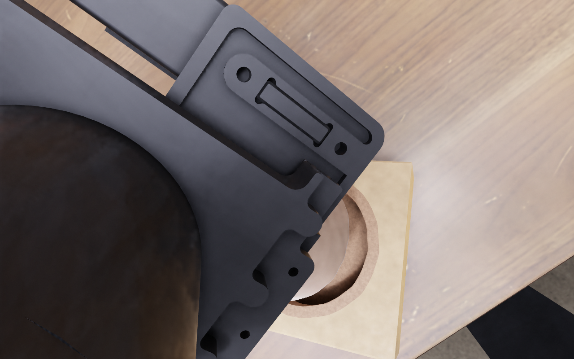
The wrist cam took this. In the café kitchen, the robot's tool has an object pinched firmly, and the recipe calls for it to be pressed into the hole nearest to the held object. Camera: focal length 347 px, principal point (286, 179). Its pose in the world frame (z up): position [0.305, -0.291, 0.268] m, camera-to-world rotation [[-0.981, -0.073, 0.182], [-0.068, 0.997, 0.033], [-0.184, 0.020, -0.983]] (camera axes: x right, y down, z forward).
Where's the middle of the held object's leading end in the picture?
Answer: (291, 234)
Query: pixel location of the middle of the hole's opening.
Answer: (304, 239)
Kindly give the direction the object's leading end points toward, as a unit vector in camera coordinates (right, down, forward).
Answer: [0.55, 0.29, 0.79]
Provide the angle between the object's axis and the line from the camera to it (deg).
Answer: 34
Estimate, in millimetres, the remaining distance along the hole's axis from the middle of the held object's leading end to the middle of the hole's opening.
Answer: 12.2 mm
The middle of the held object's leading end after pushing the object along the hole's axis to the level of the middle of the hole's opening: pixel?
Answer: (298, 236)
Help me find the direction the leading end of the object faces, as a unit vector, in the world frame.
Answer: [-0.41, 0.28, -0.87]
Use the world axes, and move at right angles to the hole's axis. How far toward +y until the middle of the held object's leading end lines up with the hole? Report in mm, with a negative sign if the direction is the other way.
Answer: 1.2
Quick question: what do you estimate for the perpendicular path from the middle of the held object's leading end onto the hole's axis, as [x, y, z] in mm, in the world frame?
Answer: [-3.6, 1.2, 1.2]
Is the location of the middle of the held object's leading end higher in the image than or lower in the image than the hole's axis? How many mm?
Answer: 0.4 mm higher
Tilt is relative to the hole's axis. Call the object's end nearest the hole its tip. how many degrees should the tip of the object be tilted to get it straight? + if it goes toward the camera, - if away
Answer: -12°
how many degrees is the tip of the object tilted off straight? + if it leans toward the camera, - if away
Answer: +12°
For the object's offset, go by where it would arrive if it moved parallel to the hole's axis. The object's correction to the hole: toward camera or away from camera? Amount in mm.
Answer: Toward camera, 3.9 mm.
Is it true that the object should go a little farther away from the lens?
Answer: No
